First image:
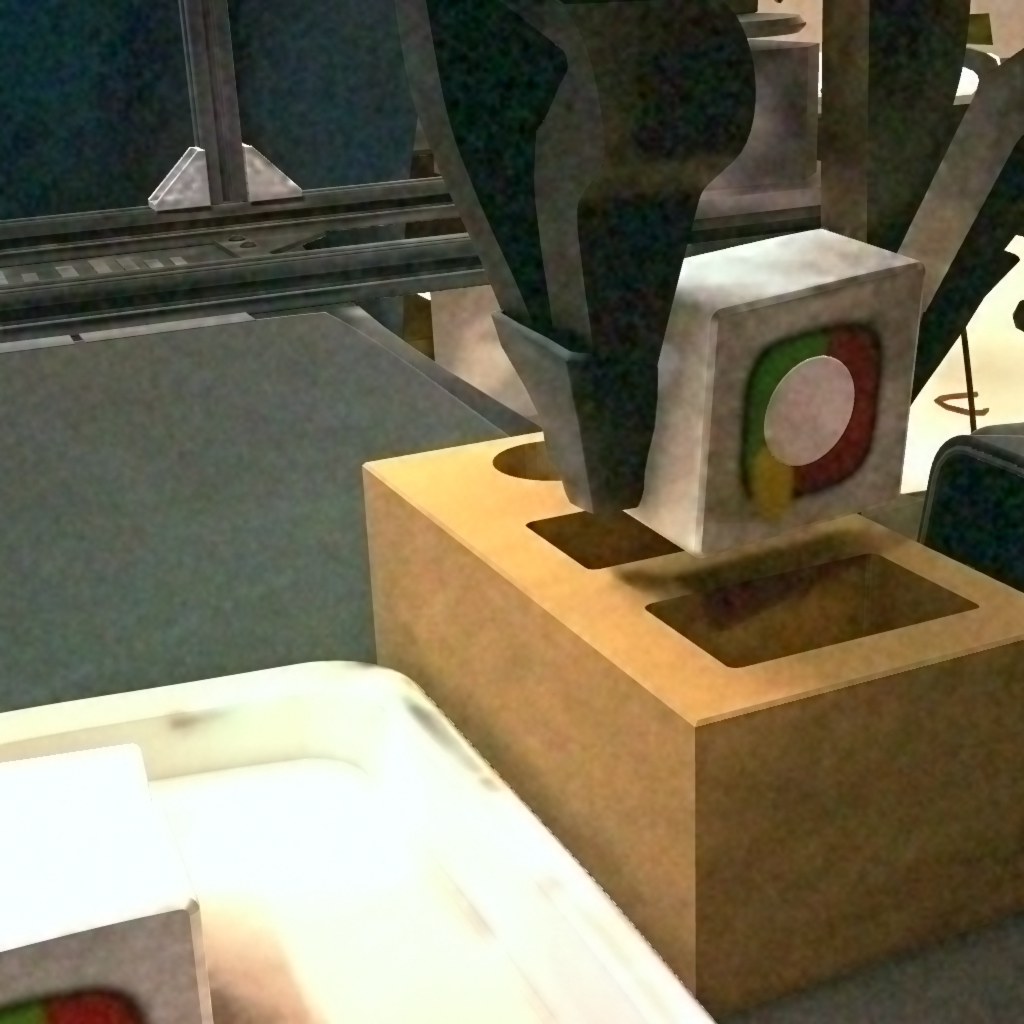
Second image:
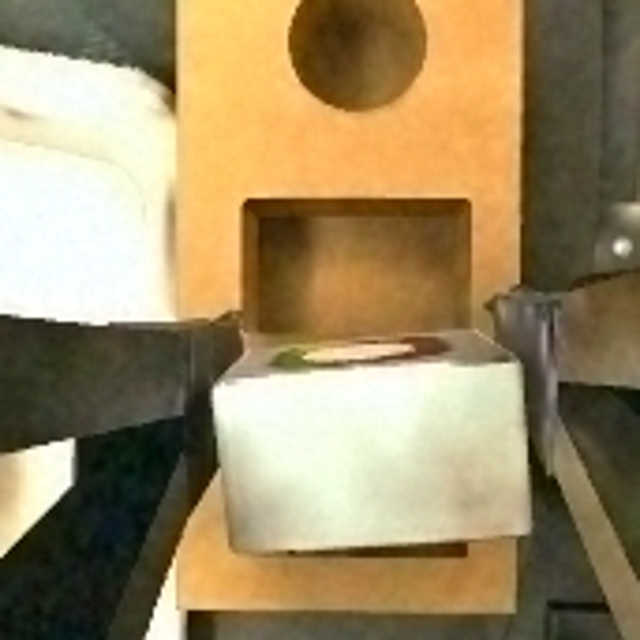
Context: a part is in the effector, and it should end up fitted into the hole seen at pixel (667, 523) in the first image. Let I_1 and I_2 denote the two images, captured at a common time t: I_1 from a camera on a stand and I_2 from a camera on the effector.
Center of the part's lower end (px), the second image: [367, 401]
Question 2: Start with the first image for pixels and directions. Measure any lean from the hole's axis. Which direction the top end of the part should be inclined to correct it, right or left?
It should be inclined to the left.
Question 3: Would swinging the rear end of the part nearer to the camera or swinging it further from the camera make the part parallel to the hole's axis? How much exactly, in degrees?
Further, 5 degrees
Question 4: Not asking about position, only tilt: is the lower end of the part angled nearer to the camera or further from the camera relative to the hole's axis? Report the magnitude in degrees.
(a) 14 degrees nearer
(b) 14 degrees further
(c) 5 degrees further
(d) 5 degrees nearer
c
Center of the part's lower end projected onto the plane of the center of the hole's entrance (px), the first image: [755, 565]
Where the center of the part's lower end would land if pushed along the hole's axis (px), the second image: [366, 396]
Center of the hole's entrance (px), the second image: [356, 267]
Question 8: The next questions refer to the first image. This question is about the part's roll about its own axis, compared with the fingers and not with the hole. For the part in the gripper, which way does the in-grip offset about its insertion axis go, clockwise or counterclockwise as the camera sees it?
counterclockwise
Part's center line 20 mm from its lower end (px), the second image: [367, 429]
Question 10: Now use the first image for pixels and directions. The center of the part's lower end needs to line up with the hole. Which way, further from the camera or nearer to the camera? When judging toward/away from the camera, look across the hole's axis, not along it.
Further
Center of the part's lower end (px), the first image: [756, 505]
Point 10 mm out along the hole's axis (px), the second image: [356, 262]
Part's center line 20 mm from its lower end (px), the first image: [763, 376]
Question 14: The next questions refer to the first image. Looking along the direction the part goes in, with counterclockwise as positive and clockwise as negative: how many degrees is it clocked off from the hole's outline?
5°
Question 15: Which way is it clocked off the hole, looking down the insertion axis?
Counterclockwise
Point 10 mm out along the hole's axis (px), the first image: [666, 463]
